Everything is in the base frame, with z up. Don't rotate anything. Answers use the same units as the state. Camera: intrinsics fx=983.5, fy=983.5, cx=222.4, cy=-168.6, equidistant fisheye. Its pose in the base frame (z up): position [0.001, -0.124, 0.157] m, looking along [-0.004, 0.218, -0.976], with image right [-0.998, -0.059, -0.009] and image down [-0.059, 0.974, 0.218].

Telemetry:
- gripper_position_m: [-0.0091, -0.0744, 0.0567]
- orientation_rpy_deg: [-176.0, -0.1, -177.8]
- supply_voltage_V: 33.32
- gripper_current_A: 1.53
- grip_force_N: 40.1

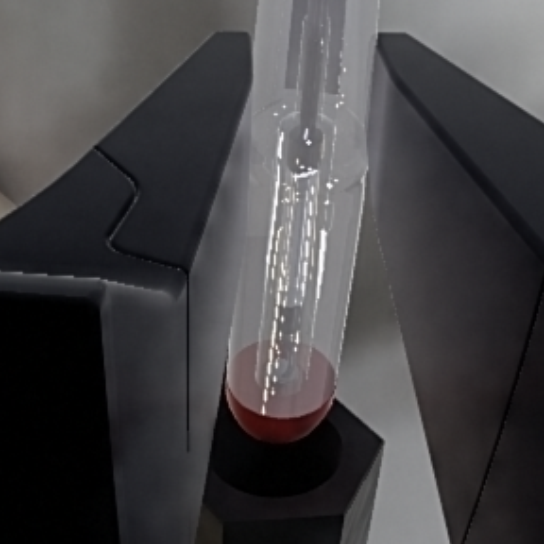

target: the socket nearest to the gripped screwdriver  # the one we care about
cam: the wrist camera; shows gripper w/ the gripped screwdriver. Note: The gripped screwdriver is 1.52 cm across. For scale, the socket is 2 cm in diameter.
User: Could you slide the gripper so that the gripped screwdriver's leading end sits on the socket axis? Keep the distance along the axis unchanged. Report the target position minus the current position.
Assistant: [0.0001, 0.0000, 0.0005]

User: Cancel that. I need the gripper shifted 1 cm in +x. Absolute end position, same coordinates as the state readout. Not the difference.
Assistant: [0.0009, -0.0744, 0.0567]

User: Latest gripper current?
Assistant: 1.53 A
